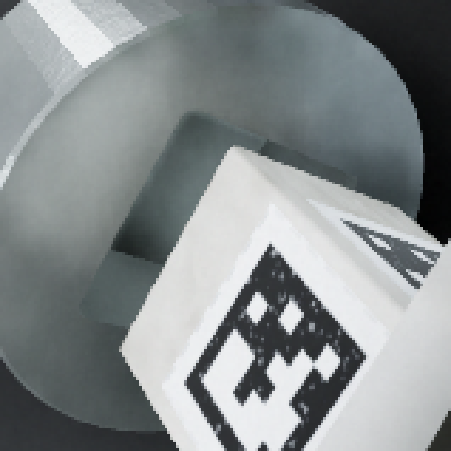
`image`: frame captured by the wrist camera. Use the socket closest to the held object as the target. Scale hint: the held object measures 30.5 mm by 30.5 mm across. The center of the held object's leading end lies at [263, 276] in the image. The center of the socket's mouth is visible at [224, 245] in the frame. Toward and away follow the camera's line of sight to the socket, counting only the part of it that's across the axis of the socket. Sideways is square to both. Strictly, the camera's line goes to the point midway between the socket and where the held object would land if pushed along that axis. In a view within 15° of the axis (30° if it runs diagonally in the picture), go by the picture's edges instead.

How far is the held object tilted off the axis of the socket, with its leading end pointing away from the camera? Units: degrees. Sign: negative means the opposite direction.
0
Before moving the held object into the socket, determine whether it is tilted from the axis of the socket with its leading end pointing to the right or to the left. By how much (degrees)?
0 degrees
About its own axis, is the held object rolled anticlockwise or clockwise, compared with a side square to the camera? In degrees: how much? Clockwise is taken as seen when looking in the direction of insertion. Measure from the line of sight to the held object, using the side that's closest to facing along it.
anticlockwise, 26 degrees
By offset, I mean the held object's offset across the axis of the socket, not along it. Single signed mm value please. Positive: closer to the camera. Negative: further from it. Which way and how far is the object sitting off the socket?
2.5
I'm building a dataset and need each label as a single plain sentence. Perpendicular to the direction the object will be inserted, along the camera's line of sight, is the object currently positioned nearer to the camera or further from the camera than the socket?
It is positioned nearer to the camera.
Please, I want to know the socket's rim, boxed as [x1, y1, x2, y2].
[73, 105, 362, 356]
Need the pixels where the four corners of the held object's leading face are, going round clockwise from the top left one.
[229, 141], [398, 207], [292, 381], [116, 348]
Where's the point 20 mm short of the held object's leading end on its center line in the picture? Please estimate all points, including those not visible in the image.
[345, 368]
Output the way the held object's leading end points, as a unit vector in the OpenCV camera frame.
[-0.49, -0.42, 0.76]
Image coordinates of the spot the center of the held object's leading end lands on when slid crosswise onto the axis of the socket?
[264, 293]
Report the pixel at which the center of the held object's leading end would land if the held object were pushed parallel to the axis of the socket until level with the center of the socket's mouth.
[222, 228]
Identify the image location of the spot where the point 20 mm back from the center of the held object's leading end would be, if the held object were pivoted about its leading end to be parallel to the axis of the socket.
[345, 368]
